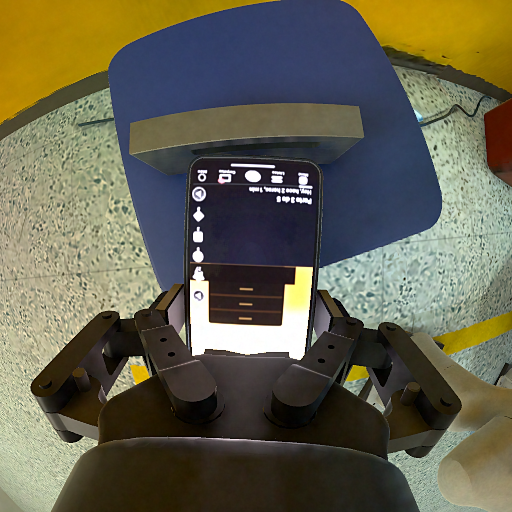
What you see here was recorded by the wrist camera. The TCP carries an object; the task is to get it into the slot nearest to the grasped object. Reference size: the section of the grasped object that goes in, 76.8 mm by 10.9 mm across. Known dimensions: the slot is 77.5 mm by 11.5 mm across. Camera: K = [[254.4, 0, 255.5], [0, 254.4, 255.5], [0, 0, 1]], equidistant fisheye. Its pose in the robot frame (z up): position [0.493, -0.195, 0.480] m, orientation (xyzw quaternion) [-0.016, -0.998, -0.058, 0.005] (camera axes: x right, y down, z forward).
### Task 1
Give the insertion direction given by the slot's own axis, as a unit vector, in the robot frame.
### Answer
[0.04, -1.00, 0.00]
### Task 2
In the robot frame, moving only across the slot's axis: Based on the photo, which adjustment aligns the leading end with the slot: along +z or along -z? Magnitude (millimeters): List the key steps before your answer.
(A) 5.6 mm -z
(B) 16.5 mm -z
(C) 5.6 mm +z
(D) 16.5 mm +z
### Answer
Move right ≈ 0.3 mm, along [-1.00, -0.04, 0.03]
Move farther from the camera ≈ 5.6 mm, along [-0.03, 0.00, -1.00]
z: 0.3 × 0.03 + 5.6 × -1.0 = -5.6 mm
Answer: A
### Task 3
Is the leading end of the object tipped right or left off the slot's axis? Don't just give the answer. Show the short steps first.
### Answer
Leading end at [256, 156]
50 mm back along its center line: [252, 243]
If it were straight, that would be at [262, 243]
The difference has a component of 10.1 px left
At about 1.79 px/mm, that's 10.1 / 1.79 = 5.6 mm
Its tail end leans asin(5.6 / 50) = 6° that way, so its leading end points right
Answer: Right
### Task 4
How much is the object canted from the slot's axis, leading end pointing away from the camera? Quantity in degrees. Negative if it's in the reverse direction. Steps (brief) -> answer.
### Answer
If it were straight, the object would be seen about 74° from end-on
It's seen about 74° from end-on
Its tail end leans 74 - 74 = 0°
Answer: 0
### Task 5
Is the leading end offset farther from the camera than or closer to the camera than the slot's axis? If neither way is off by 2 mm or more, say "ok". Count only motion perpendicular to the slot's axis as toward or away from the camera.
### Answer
Closer
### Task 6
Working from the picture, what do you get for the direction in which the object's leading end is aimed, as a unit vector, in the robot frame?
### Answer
[-0.07, -1.00, 0.00]
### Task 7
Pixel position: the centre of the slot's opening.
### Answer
[255, 146]
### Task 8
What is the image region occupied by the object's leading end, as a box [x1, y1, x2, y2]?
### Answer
[198, 153, 314, 161]
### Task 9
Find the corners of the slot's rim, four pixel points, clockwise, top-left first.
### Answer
[189, 150], [322, 141], [317, 147], [193, 155]
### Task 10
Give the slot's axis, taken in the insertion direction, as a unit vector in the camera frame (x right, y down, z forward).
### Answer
[-0.07, -0.99, -0.12]
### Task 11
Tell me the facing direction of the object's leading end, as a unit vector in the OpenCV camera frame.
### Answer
[0.04, -0.99, -0.12]
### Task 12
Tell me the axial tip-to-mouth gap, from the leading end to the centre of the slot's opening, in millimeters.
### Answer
7.7
